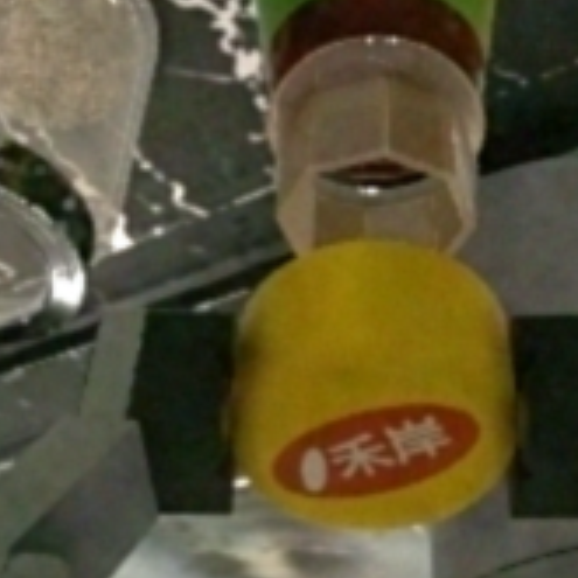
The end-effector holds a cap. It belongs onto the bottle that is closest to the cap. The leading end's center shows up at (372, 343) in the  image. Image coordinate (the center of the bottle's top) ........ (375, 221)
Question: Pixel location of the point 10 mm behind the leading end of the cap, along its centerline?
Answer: (373, 405)
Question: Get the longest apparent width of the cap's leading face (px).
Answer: 267
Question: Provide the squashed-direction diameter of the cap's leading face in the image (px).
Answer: 194
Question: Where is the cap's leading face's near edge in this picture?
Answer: (372, 238)
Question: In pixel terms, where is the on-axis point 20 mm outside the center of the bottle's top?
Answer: (375, 346)
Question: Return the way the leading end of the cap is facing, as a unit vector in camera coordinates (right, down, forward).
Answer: [0.03, -0.50, 0.86]
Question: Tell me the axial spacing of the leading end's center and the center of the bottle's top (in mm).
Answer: 20
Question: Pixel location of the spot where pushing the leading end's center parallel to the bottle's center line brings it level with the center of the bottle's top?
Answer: (373, 221)
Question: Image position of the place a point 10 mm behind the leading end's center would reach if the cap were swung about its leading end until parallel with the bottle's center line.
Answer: (372, 415)
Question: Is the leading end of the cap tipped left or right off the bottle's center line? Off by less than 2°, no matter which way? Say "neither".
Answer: neither
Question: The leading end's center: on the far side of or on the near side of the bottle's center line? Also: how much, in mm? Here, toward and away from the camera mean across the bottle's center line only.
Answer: 0 mm
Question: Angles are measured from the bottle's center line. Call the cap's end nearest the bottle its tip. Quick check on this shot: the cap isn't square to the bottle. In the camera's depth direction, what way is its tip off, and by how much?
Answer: Away from the camera, 10°
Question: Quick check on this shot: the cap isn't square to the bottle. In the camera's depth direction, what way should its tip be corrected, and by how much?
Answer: Toward the camera, 10°
